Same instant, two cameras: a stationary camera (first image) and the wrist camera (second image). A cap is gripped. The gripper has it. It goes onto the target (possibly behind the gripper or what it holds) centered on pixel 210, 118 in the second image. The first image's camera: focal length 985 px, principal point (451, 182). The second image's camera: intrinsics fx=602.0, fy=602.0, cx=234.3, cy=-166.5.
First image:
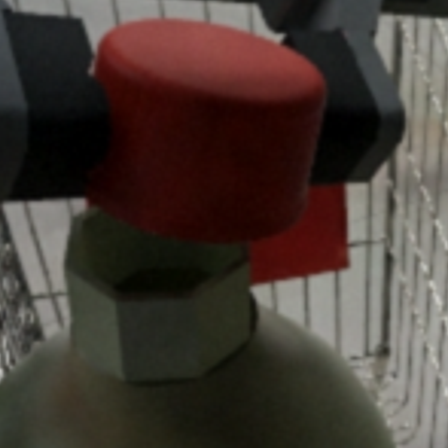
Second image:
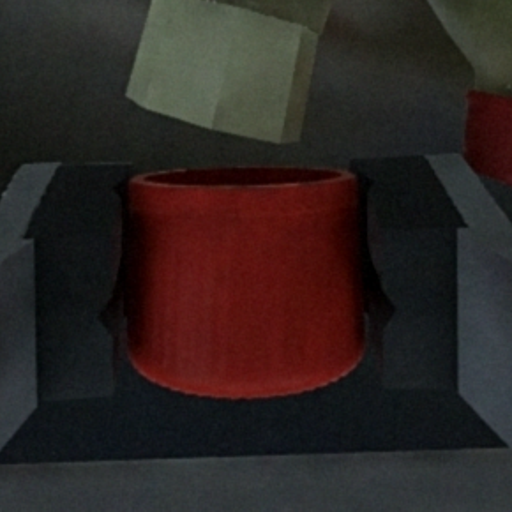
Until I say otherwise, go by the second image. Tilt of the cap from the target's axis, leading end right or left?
left
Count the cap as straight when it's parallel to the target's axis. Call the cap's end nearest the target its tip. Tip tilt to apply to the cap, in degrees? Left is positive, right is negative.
-15°
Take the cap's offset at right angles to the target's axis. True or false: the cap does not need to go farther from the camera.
False
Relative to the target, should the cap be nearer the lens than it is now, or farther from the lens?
Farther
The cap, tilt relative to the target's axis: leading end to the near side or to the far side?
far side
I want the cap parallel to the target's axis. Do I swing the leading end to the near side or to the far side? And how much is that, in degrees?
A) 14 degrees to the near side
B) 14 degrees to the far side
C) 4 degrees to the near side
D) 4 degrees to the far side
C
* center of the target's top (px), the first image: (159, 238)
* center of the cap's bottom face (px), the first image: (193, 185)
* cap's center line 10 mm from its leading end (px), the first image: (206, 119)
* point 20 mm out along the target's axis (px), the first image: (149, 114)
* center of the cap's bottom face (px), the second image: (242, 175)
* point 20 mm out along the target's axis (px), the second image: (172, 280)
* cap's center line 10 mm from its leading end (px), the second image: (244, 264)
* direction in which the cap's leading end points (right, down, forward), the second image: [-0.02, -0.91, 0.42]
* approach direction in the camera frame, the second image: [0.24, -0.91, 0.34]
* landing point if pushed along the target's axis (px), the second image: (251, 130)
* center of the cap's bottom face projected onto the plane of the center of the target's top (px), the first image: (194, 217)
